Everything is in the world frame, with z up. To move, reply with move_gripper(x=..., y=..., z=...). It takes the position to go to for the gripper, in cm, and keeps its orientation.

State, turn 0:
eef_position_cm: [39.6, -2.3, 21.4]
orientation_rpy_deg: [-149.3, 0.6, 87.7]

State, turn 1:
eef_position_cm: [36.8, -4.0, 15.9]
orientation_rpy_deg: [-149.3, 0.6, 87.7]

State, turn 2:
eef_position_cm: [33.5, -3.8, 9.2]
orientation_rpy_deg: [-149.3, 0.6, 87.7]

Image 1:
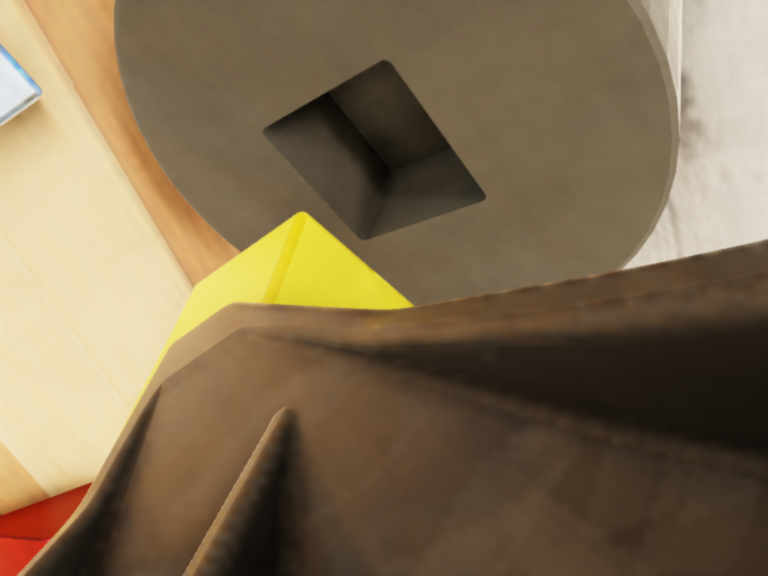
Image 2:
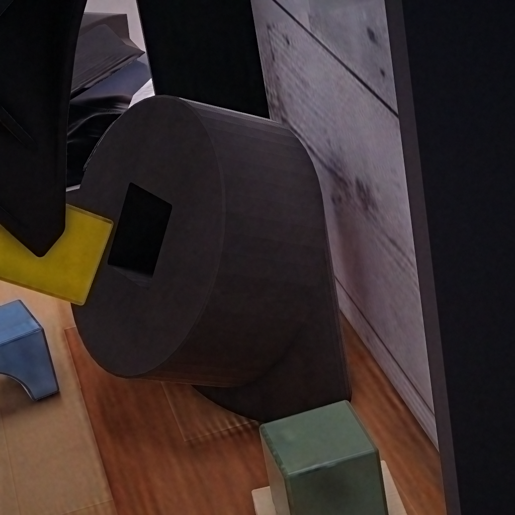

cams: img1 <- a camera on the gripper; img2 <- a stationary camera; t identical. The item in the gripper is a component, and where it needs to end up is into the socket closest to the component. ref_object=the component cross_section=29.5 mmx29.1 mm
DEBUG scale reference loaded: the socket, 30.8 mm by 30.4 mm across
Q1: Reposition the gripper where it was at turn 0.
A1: move_gripper(x=39.6, y=-2.3, z=21.4)
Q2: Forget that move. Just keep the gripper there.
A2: move_gripper(x=33.5, y=-3.8, z=9.2)
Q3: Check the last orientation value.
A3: [-149.3, 0.6, 87.7]
